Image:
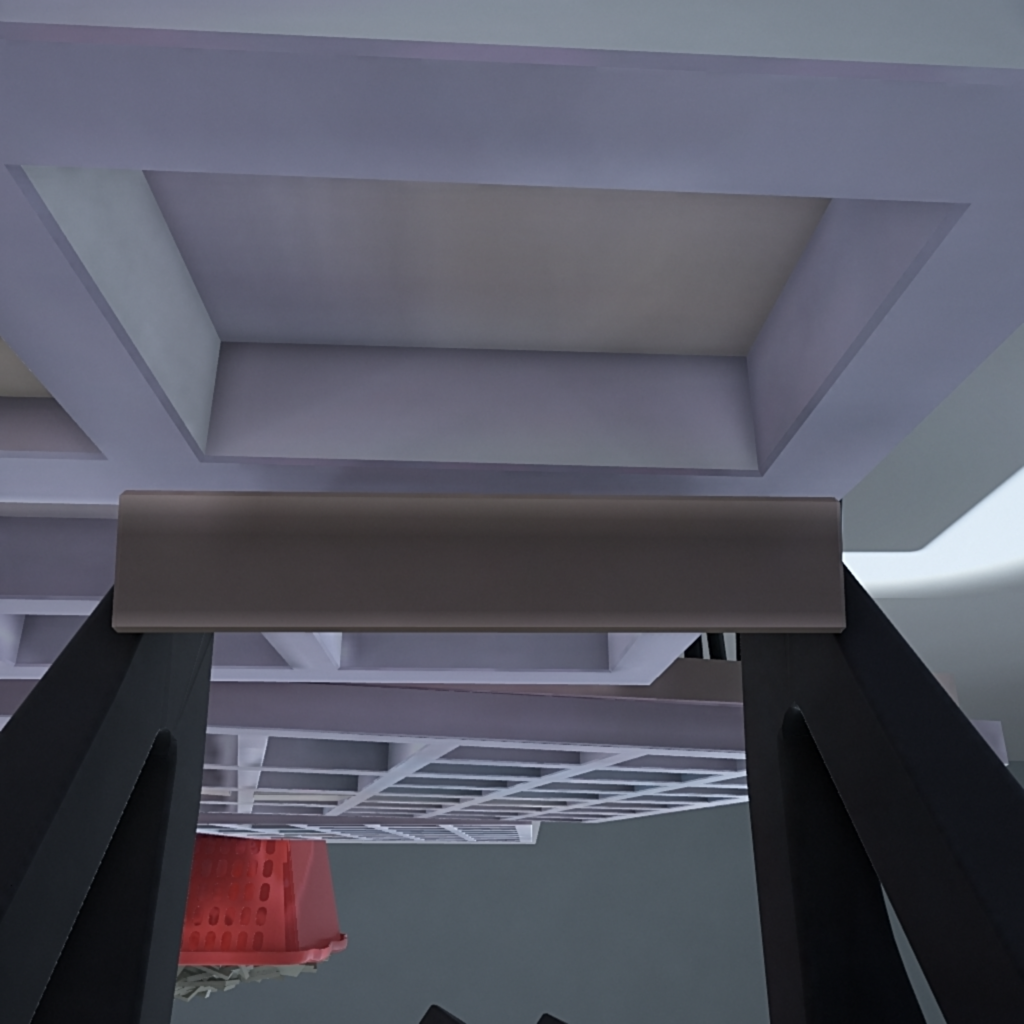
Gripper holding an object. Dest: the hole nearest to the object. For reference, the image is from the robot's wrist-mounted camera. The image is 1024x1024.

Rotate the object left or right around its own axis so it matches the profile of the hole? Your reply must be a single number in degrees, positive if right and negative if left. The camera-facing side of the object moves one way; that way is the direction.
-1

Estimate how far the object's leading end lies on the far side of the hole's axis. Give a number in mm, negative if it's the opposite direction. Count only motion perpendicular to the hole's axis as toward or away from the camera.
15

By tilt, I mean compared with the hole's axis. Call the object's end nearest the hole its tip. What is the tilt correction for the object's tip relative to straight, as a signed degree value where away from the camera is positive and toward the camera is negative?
+14°

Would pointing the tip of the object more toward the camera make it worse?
Yes

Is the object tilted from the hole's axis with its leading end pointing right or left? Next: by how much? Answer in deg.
Left, 1°

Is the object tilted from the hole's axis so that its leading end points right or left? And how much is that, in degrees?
Left, 1°

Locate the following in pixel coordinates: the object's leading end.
(481, 522)

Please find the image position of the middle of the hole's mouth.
(489, 362)

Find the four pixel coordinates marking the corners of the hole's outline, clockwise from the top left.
(11, 164), (963, 199), (760, 474), (201, 461)

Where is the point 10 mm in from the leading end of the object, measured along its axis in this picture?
(480, 631)

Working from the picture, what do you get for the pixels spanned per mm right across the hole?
12.4

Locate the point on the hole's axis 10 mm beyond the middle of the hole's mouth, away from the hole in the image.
(487, 476)

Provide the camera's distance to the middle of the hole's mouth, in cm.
7.4 cm

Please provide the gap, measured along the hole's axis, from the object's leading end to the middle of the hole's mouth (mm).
8 mm

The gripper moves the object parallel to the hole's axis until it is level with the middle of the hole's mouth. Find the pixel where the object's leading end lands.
(482, 443)

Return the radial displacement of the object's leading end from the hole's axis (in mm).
15 mm
